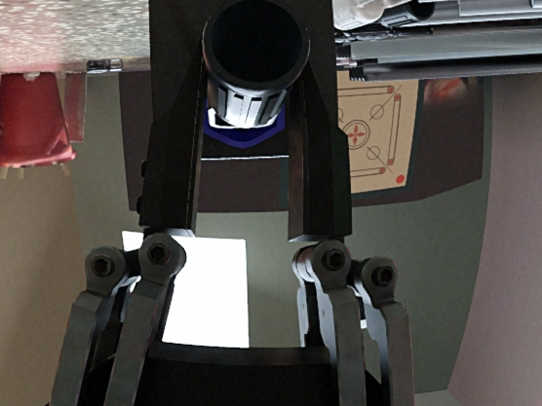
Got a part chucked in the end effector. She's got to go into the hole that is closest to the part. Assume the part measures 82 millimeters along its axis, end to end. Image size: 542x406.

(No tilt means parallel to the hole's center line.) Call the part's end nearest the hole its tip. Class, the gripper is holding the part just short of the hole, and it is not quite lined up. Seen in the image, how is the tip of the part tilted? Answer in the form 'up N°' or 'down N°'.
down 20°
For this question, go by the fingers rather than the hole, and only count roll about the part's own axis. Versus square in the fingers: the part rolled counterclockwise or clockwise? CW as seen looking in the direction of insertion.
Counterclockwise
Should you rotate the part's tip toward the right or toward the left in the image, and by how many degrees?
Toward the right, 4°
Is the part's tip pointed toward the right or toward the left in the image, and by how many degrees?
Toward the left, 4°
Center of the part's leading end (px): (240, 117)
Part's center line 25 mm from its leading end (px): (243, 101)
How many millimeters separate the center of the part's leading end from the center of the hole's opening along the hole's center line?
Unclear when looking along the axis: about 0 to 17 mm. A side view would settle it.
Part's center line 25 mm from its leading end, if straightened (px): (238, 123)
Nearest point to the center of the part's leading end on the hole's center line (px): (241, 116)
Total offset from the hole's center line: 0.7 mm
